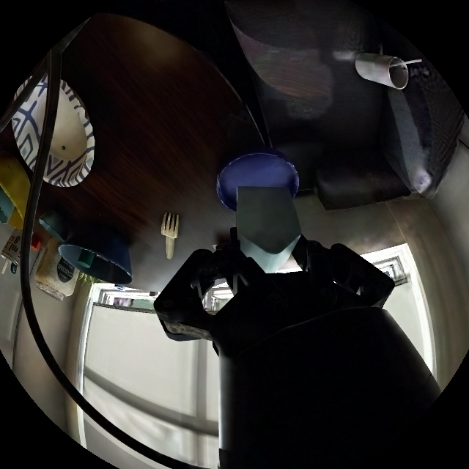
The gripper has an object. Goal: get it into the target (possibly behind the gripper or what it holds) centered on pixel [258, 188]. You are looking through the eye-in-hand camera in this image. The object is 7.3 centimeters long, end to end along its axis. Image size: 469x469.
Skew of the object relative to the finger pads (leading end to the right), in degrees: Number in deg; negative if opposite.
1
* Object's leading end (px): [260, 204]
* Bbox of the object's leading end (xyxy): [235, 185, 288, 219]
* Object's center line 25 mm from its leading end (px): [263, 223]
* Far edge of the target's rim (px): [261, 214]
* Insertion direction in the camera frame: [0.01, -0.82, 0.58]
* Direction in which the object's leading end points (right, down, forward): [-0.02, -0.82, 0.57]
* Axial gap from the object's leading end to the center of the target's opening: 21.7 mm
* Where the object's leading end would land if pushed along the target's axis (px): [258, 191]
